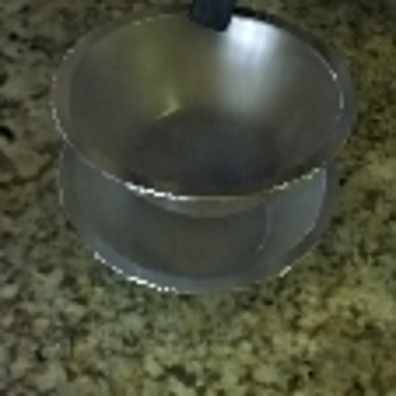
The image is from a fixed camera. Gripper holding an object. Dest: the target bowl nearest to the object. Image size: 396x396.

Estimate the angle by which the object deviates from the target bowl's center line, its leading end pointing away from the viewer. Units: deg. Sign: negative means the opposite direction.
-9
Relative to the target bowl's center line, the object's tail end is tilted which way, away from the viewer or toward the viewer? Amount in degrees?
9° away
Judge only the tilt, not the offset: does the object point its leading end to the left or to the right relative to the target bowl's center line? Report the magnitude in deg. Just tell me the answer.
2° right
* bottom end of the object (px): (206, 162)
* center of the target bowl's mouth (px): (202, 170)
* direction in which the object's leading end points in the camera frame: [-0.13, 0.71, 0.70]
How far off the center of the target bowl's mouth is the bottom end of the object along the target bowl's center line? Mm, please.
Unclear at this size: about 0 to 45 mm. A closer look would help.
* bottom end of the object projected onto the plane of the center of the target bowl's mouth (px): (206, 170)
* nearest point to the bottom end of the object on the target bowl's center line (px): (203, 163)
